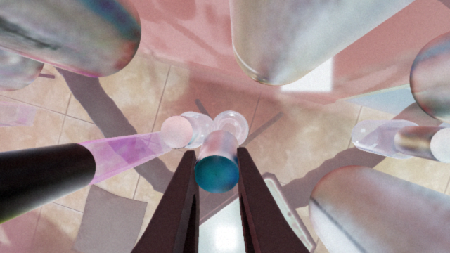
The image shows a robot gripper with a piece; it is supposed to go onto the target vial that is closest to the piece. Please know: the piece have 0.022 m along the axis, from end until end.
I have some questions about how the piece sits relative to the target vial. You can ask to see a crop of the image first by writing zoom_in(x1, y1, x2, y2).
zoom_in(170, 110, 270, 210)
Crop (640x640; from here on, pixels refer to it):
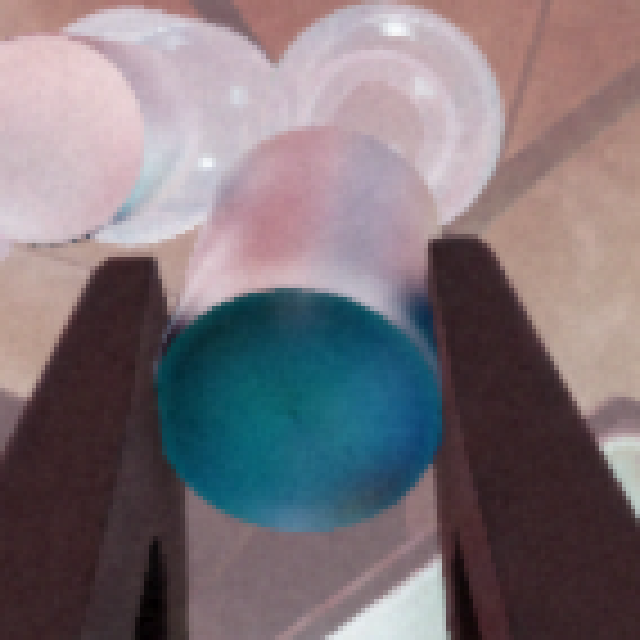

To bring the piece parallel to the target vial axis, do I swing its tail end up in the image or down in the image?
up

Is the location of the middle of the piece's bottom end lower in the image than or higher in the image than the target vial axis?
lower

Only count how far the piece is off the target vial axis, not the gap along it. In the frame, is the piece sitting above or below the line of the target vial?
Below

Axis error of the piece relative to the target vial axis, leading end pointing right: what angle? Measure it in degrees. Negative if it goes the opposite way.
0

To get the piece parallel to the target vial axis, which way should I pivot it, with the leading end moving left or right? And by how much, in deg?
0°
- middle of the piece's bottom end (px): (323,234)
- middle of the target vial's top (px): (373,131)
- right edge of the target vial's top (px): (448,132)
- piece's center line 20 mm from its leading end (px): (298,397)
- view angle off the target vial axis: 4°

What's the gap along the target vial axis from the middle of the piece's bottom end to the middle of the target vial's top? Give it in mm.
Unclear when looking along the axis: roughly 14 to 26 mm. A side view would help.
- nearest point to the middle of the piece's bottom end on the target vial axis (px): (362,144)
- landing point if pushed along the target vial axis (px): (340,207)
